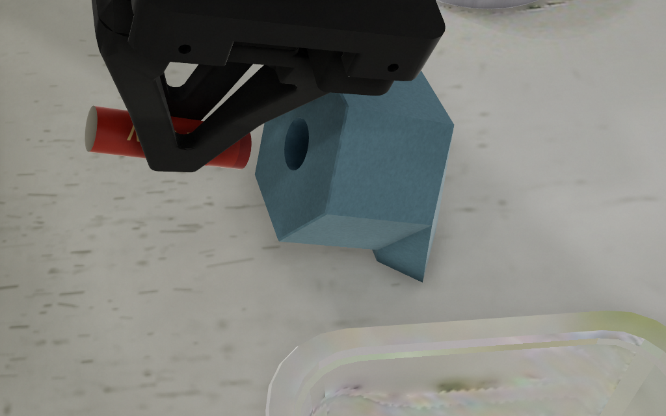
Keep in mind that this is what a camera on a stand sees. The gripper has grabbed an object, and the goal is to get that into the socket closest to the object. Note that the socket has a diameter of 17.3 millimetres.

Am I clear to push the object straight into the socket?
No. Shift the object 4 mm up in the image and 2 mm closer to the camera. Then push it straight in.
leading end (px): (246, 148)
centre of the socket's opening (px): (296, 143)
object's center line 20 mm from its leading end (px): (186, 141)
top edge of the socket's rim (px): (300, 117)
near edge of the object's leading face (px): (254, 150)
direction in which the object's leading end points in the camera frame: [0.87, 0.09, 0.49]
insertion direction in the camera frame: [0.87, 0.09, 0.48]
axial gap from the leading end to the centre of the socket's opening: 16 mm
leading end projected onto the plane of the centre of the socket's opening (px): (292, 155)
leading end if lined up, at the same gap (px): (250, 137)
